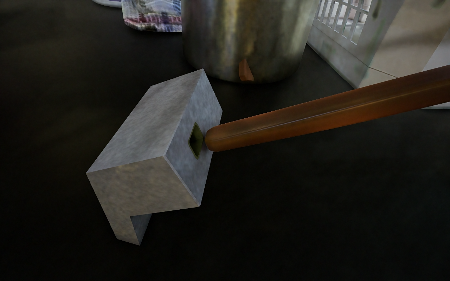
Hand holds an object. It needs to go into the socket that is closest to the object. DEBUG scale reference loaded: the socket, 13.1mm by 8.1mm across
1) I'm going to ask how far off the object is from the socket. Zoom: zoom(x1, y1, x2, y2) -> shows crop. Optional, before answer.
zoom(160, 110, 280, 230)
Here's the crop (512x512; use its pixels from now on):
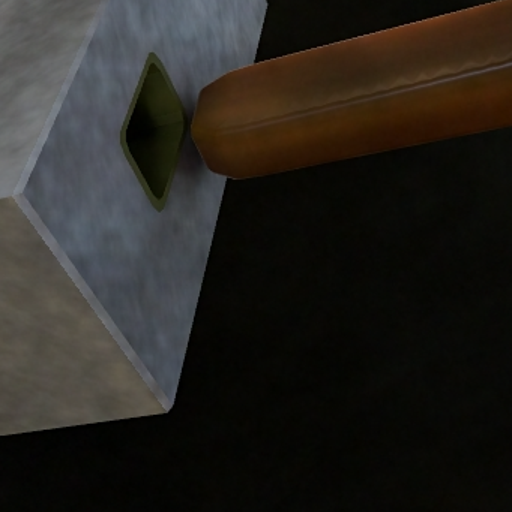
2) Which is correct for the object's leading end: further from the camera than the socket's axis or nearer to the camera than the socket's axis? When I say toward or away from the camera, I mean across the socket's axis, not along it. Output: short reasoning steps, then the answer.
Leading end at [202, 130], socket at [156, 129]
Gap along the axis ≈ 1.1 mm
Pushed straight in, it lands at [193, 133]
Its miss has a component of 34.8 px further from the camera
Scale that way ≈ 4.16 px/mm
Offset = 34.8 / 4.16 = 8.4 mm
So: Further
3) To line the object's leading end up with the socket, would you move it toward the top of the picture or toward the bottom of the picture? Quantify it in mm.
1.2 mm up
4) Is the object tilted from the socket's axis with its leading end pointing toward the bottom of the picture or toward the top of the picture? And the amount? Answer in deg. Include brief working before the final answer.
Leading end at [202, 130]
20 mm back along its center line: [390, 89]
If it were straight, that would be at [390, 87]
The difference has a component of 2.2 px toward the bottom of the picture
At about 10.37 px/mm, that's 2.2 / 10.37 = 0.2 mm
Its tail end leans asin(0.2 / 20) = 1° that way, so its leading end points toward the top of the picture
So: 1° up
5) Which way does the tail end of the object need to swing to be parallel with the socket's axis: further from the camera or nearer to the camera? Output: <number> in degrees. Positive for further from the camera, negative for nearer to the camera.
0
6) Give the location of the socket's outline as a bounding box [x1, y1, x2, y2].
[125, 63, 183, 199]
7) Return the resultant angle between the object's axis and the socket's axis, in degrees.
1
